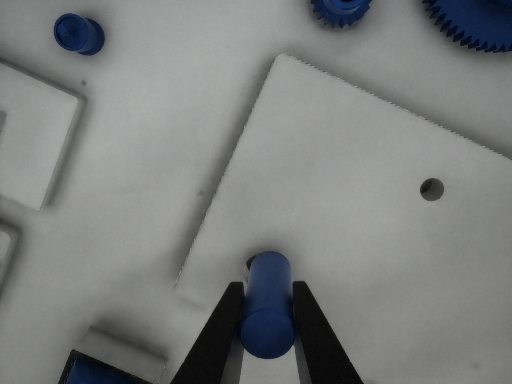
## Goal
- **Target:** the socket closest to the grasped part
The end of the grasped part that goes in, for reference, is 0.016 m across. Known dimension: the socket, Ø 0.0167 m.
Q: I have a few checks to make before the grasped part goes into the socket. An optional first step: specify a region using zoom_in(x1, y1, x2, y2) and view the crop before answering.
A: zoom_in(210, 200, 350, 340)
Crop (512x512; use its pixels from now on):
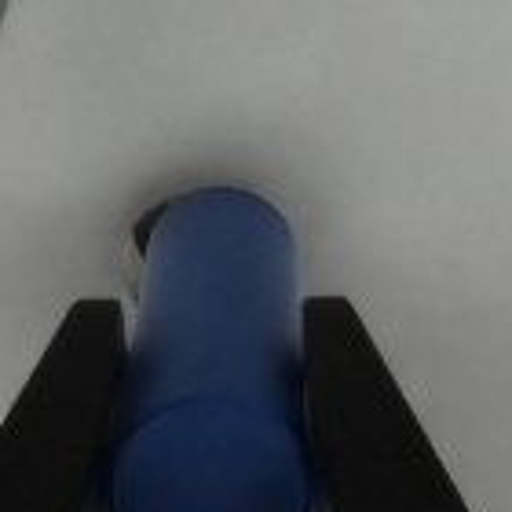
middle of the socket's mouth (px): (198, 266)
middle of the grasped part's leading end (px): (222, 255)
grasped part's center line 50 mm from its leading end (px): (210, 488)
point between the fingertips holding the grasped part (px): (203, 334)
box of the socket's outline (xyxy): [122, 194, 273, 336]
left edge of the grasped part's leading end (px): (147, 250)
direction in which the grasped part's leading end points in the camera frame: [0.05, -0.19, 0.98]
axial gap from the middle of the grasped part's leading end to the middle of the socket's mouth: 5.6 mm
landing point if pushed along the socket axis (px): (222, 237)
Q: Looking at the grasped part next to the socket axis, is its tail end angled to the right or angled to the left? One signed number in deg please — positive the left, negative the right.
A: 0
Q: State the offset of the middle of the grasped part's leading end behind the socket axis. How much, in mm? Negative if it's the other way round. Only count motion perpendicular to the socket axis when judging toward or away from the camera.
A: -3.6
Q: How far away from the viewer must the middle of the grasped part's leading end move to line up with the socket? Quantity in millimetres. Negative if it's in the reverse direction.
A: +3.6
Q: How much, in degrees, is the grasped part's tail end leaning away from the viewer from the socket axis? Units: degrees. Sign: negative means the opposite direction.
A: -1
